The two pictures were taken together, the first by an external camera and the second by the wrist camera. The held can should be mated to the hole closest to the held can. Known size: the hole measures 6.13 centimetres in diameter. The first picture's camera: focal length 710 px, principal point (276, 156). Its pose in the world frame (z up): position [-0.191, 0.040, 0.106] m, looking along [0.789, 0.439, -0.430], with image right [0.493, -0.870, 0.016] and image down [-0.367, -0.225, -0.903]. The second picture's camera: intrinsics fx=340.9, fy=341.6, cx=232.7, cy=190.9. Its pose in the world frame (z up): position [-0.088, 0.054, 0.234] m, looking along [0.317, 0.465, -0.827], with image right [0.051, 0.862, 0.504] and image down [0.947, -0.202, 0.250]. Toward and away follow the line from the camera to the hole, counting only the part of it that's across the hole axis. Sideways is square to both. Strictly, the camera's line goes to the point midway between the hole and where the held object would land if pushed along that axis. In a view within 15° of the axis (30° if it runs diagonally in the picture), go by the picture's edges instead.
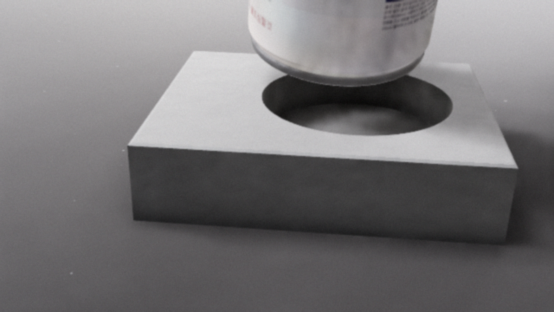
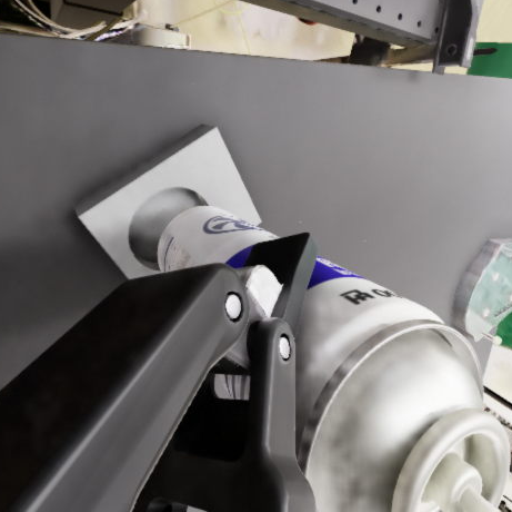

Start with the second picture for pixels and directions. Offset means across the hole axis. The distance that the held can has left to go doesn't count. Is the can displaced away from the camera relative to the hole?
Yes
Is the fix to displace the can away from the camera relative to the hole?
No
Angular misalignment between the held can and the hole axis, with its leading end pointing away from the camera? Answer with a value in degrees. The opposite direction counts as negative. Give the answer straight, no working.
+12
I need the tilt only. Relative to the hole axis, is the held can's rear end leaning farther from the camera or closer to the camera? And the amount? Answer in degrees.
closer, 12°
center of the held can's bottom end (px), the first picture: (337, 41)
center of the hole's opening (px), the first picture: (356, 97)
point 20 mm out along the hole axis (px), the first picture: (360, 37)
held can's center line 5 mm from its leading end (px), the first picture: (338, 28)
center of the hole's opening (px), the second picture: (173, 230)
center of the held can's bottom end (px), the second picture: (200, 247)
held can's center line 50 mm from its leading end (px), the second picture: (226, 272)
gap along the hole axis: 13 mm
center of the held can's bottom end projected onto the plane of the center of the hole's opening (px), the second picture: (192, 240)
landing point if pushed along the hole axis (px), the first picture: (335, 79)
